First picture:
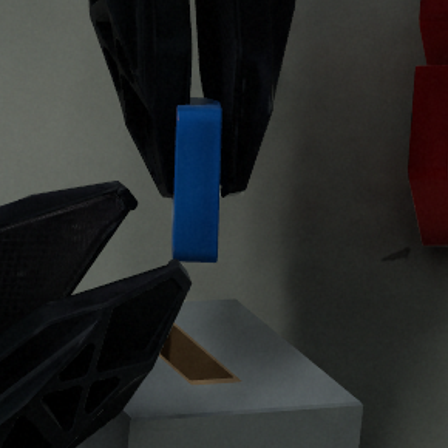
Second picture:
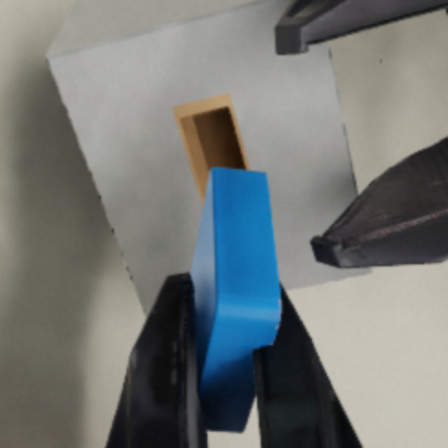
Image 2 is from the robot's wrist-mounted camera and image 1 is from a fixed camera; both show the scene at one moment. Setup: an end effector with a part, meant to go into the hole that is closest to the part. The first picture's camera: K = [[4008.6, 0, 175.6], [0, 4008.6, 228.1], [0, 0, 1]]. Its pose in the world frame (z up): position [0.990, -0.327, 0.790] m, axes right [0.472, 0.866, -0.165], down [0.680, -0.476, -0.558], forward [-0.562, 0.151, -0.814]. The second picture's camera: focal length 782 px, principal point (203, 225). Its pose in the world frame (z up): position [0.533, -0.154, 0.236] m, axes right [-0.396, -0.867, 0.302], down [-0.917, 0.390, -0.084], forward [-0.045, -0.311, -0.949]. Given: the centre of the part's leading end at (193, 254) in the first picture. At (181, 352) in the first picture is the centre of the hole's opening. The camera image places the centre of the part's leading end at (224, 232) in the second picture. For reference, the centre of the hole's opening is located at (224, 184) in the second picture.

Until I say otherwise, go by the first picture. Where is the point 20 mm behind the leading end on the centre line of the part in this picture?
(196, 159)
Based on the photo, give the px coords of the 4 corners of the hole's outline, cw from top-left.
(129, 327), (172, 324), (234, 377), (190, 380)
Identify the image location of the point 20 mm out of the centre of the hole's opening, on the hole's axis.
(189, 262)
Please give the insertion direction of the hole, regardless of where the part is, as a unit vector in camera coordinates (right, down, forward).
[-0.08, 0.95, 0.31]
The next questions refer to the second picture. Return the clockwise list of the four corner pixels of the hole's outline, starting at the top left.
(179, 118), (229, 105), (266, 244), (221, 254)
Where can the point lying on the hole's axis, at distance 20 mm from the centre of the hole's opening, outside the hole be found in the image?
(226, 235)
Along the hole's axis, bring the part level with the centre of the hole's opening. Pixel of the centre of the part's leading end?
(223, 174)
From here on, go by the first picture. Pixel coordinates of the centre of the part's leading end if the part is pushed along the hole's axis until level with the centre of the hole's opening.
(184, 355)
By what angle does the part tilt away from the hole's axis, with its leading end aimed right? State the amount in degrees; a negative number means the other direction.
3
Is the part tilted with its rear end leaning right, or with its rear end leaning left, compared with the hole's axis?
Left
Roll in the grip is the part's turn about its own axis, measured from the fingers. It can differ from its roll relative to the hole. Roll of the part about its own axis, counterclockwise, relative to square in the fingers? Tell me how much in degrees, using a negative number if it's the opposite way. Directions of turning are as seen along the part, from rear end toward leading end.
-14
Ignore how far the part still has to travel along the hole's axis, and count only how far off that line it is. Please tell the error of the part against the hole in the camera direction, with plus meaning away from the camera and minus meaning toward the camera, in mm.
-2.1 mm
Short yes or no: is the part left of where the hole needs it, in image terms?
No
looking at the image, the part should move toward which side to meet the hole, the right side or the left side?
the left side
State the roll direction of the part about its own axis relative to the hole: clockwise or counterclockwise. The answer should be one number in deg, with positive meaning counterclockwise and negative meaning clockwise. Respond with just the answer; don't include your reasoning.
-23
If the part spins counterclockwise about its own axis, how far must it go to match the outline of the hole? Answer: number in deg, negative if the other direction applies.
23
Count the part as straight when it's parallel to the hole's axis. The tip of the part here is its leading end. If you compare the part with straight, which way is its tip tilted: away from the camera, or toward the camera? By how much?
Toward the camera, 12 degrees
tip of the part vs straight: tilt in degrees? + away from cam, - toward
-12°
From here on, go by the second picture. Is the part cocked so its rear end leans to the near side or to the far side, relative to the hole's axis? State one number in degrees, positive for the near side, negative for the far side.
-12
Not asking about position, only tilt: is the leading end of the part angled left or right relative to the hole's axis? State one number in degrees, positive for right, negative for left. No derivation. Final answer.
-1
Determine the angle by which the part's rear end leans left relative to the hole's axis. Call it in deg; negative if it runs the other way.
-1
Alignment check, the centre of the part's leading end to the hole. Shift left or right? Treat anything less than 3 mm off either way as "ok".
ok
